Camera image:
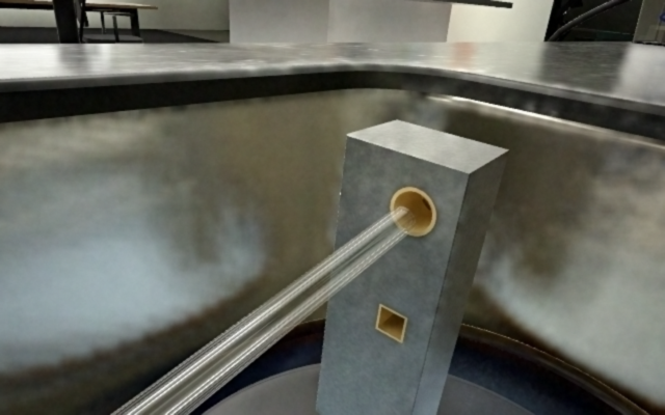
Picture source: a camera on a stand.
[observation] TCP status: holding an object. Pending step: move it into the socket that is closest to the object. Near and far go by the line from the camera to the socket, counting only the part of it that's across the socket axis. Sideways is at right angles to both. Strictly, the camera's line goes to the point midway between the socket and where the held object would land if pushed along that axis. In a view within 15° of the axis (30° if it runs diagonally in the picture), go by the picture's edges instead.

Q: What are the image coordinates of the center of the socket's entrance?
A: [412, 212]
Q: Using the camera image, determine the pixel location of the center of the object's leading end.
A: [404, 218]
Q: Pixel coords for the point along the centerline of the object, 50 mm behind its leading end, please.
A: [272, 320]
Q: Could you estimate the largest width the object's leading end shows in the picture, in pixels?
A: 28 px
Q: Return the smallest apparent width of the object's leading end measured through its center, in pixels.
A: 21 px
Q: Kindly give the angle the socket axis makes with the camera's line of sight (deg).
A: 34 degrees
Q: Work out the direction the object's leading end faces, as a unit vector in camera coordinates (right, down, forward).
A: [0.65, -0.40, 0.65]
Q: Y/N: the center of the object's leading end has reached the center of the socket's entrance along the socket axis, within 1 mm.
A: Yes
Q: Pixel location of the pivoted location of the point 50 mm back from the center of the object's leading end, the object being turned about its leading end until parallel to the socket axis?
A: [278, 296]
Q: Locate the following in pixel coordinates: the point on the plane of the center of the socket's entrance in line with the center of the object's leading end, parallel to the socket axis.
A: [405, 218]
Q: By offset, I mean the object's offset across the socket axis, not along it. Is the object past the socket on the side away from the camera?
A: Yes
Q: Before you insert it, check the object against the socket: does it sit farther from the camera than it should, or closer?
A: Farther
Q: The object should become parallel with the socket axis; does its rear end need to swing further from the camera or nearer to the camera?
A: Nearer
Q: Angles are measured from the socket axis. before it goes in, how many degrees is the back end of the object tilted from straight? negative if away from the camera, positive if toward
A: -8°
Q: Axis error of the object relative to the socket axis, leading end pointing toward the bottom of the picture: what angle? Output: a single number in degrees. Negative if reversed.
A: -4
